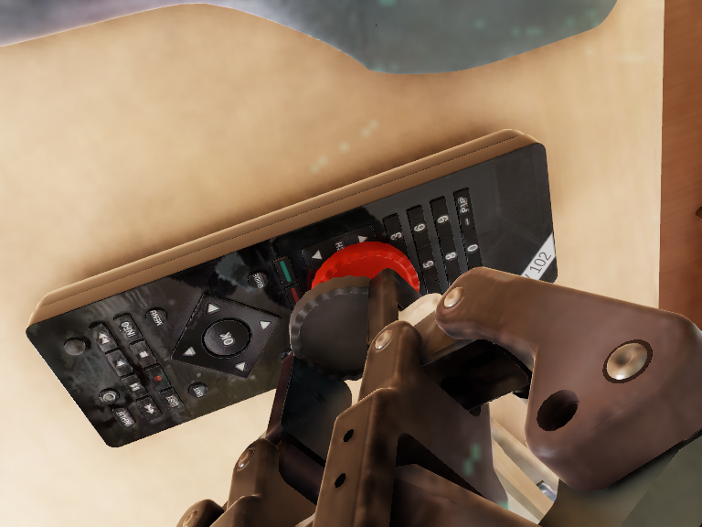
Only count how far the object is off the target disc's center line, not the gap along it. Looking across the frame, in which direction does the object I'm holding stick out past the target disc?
To the left.

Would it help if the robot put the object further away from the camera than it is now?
Yes

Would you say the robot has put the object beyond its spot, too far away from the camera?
No

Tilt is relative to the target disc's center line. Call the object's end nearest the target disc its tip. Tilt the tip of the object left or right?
Left

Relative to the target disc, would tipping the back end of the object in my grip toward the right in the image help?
Yes

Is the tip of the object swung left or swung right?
It's swung right.
